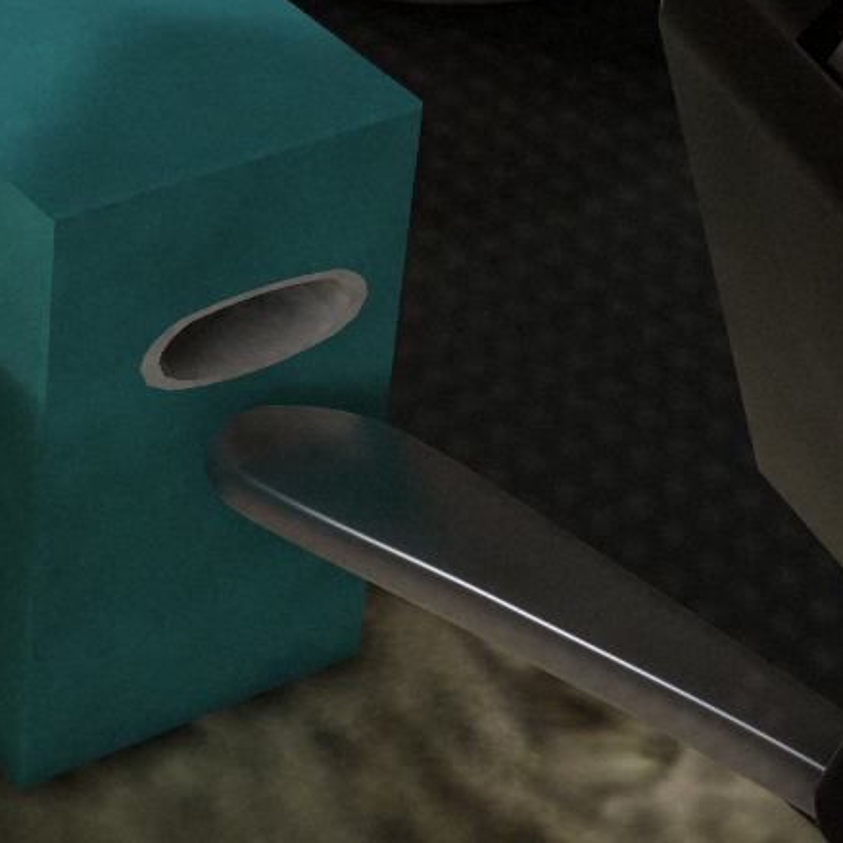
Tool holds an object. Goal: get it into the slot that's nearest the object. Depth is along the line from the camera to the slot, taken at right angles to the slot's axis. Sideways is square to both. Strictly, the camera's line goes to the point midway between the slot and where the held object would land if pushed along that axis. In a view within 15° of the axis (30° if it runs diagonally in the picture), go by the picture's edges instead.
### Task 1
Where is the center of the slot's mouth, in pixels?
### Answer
[256, 330]
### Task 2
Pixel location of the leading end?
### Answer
[240, 426]
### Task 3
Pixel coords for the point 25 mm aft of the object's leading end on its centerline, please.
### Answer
[406, 525]
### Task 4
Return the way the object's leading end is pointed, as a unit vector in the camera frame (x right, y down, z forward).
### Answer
[-0.57, -0.31, 0.76]
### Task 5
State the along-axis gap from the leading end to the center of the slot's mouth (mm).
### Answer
4.8
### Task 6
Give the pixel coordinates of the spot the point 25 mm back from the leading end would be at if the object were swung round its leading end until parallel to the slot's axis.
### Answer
[404, 574]
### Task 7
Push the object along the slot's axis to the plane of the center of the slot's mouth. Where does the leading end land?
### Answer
[211, 399]
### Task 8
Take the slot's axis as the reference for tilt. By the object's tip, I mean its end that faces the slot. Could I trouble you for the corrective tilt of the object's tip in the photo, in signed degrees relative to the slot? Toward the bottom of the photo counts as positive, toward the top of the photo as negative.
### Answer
-8°
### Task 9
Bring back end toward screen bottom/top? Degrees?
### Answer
Toward screen bottom, 8°
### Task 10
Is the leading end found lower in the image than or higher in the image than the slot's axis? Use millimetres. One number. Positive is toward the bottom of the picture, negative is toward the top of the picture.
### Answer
7.6
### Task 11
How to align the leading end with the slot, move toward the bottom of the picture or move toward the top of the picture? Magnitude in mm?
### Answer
7.6 mm up
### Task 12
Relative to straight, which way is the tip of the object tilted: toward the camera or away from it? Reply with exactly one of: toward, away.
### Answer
away
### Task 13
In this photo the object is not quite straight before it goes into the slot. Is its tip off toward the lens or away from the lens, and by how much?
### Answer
Away from the lens, 9°
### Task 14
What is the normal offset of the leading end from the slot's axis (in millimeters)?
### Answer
7.8
